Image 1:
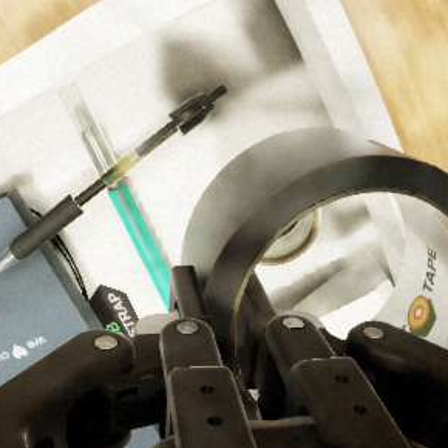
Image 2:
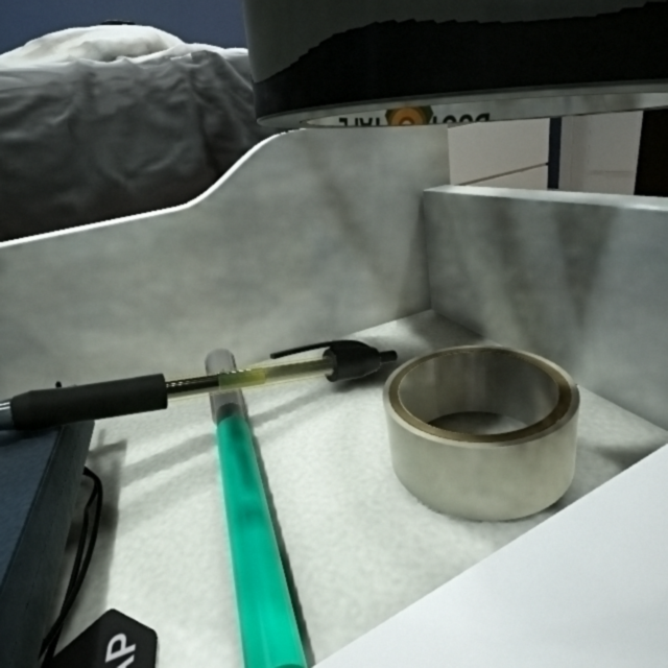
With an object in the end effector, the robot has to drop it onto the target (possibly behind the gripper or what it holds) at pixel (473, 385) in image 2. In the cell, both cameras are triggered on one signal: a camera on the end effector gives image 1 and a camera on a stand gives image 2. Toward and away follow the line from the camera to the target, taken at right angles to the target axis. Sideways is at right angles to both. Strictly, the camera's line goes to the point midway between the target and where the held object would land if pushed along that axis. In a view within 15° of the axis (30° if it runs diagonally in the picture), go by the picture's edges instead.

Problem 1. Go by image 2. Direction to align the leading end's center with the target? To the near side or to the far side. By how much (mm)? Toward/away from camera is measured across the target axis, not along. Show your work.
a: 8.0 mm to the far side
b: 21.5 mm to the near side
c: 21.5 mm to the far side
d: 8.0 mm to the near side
Image 2: leading end at [484, 118], target at [473, 385]
Image 1: leading end at [312, 259], target at [272, 219]
Let g be the gap along the axis, d the offset away from image 2's camera, and s the offset to the right in image 2
s ≈ 4.1 mm
In image 2 it looks 56.8 mm out along the axis: 0.84 g + 0.54 d - 0.01 s = 56.8
In image 1 it looks 19.3 mm out along the axis: 0.37 g - 0.76 d + 0.54 s = 19.3
Solving: g = 62.5 mm, d = 8.0 mm
Answer: d
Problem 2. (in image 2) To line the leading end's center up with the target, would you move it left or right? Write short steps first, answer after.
Leading end at [484, 118], target at [473, 385]
Gap along the axis ≈ 62.6 mm
Pushed straight on, it lands at [489, 370]
Its miss has a component of 16.1 px right
Scale that way ≈ 3.95 px/mm
Offset = 16.1 / 3.95 = 4.1 mm
Answer: left
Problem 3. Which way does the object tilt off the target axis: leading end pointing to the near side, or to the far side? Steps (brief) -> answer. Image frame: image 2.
If it were straight, the object would be seen about 89° from end-on
It's seen about 91° from end-on
Its tail end leans 91 - 89 = 2° to the far side, so its leading end points to the near side
Answer: near side
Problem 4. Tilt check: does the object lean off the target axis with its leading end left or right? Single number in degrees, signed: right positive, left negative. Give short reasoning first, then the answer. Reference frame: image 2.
Leading end at [484, 118]
10 mm back along its center line: [488, 64]
If it were straight, that would be at [483, 65]
The difference has a component of 5.4 px right
At about 5.27 px/mm, that's 5.4 / 5.27 = 1.0 mm
Its tail end leans asin(1.0 / 10) = 6° that way, so its leading end points left
Answer: -6
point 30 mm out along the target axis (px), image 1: [282, 243]
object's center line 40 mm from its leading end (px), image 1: [352, 308]
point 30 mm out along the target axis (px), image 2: [469, 276]
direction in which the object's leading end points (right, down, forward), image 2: [0.05, 0.91, 0.41]
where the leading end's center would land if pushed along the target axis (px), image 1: [284, 205]
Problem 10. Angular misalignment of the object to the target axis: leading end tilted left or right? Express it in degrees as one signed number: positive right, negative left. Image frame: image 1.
-6
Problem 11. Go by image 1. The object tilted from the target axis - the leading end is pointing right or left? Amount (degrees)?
left, 6°
